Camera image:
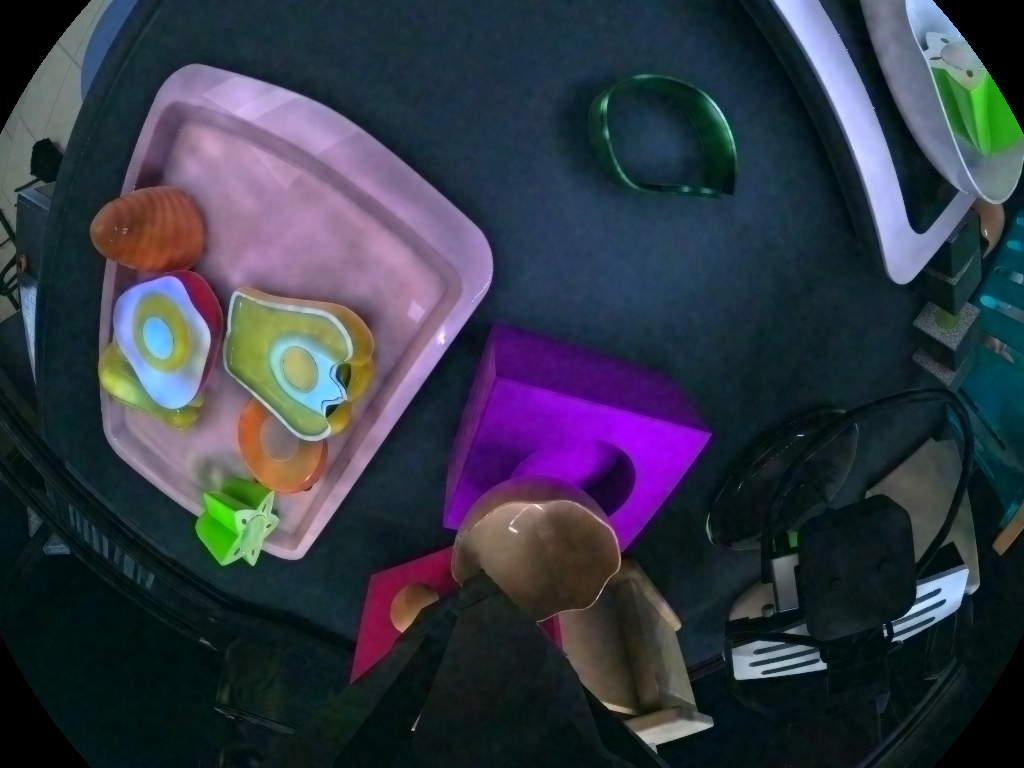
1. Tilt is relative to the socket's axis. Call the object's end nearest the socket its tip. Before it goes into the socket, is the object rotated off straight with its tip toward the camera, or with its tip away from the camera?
It's rotated with its tip away from the camera.
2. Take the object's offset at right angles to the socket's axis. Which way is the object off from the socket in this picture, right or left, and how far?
Left, 14.4 mm
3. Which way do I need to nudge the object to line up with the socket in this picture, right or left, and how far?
Right, 14.4 mm
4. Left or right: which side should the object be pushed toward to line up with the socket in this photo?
right
